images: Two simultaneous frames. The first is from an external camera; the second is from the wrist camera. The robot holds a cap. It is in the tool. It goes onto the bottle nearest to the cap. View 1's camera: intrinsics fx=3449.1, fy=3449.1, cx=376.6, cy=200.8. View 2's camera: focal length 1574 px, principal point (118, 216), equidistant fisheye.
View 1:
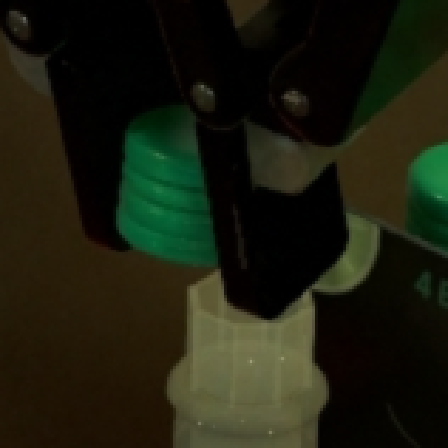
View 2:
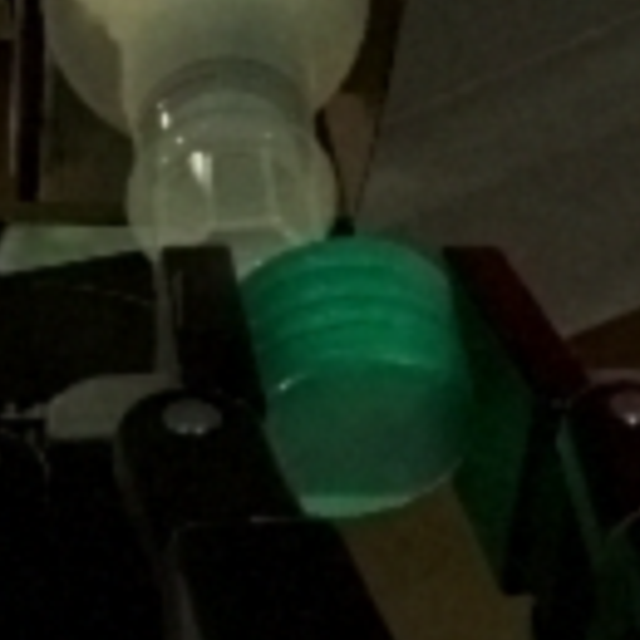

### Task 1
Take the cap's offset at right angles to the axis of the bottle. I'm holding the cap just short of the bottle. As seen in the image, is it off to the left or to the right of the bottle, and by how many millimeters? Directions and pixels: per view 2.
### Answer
To the right, 10 mm
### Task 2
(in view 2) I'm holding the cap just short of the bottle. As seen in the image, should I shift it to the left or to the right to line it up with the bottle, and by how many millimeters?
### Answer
To the left, 10 mm
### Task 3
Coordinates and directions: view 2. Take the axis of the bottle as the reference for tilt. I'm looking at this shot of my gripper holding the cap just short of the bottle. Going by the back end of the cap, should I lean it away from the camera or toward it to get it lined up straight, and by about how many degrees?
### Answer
Toward the camera, 6°
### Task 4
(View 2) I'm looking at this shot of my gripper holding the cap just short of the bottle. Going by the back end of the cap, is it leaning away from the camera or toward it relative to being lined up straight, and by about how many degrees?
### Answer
Away from the camera, 6°
